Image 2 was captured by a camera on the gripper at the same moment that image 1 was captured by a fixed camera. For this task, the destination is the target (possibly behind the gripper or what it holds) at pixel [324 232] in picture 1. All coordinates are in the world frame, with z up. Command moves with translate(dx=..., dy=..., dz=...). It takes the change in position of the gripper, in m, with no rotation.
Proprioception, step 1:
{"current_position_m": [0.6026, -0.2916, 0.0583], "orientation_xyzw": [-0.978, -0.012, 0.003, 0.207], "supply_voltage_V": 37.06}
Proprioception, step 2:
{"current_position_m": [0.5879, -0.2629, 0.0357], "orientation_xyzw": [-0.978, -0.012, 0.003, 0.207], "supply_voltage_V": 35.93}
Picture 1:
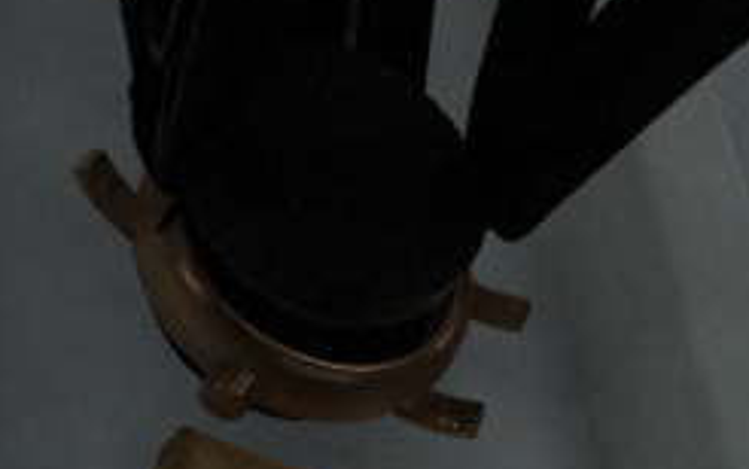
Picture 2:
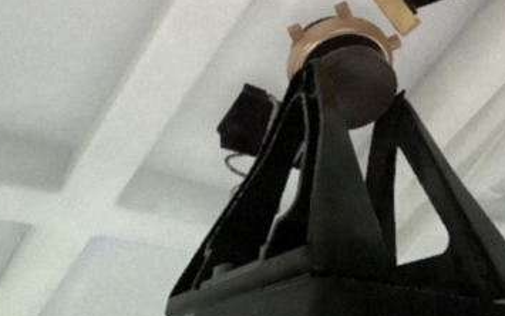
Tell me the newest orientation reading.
[-0.978, -0.012, 0.003, 0.207]

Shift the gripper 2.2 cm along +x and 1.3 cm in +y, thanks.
translate(dx=0.0220, dy=0.0130, dz=0.0000)

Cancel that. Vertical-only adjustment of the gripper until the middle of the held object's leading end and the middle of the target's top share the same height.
translate(dx=0.0000, dy=0.0000, dz=-0.0040)

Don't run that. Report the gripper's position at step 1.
[0.6026, -0.2916, 0.0583]

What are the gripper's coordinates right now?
[0.5879, -0.2629, 0.0357]
